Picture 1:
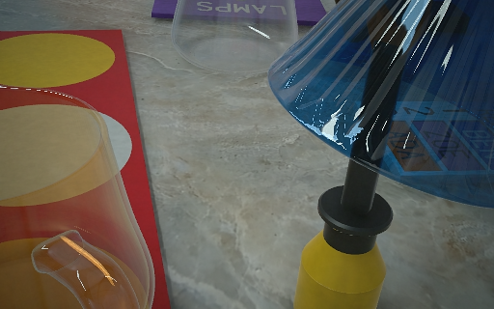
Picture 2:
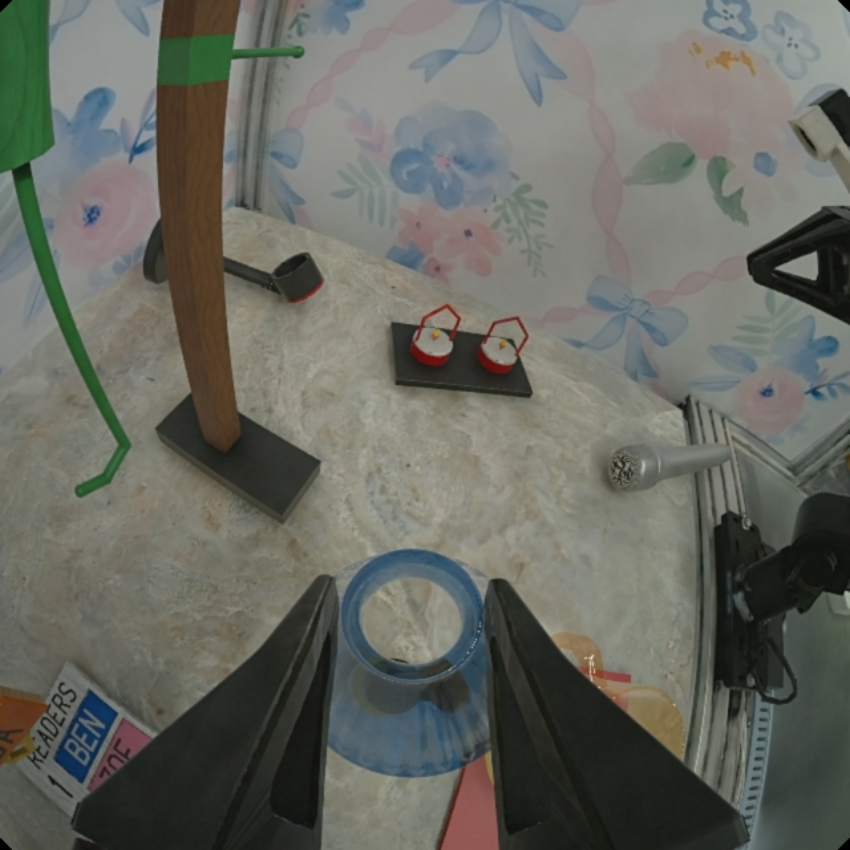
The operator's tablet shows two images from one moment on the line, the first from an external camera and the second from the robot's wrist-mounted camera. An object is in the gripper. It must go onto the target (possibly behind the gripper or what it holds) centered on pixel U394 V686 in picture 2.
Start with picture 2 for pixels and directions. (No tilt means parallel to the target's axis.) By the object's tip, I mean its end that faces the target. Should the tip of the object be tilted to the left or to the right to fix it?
The tip should be tilted to the left.

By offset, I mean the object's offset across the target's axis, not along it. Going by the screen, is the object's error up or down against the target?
The error is up on the screen.

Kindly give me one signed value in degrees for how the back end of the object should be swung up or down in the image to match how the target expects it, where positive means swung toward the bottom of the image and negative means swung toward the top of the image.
+4°

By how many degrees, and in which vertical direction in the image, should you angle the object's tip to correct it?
4° up
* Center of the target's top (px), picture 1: [356, 205]
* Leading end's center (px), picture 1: [402, 121]
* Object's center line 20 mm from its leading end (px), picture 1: [429, 67]
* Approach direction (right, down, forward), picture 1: [-0.07, 0.84, 0.53]
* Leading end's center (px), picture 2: [411, 660]
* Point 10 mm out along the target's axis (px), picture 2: [398, 686]
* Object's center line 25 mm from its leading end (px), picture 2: [411, 650]
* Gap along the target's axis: 42 mm
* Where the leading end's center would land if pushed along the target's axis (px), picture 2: [390, 665]
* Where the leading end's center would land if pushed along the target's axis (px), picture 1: [377, 220]
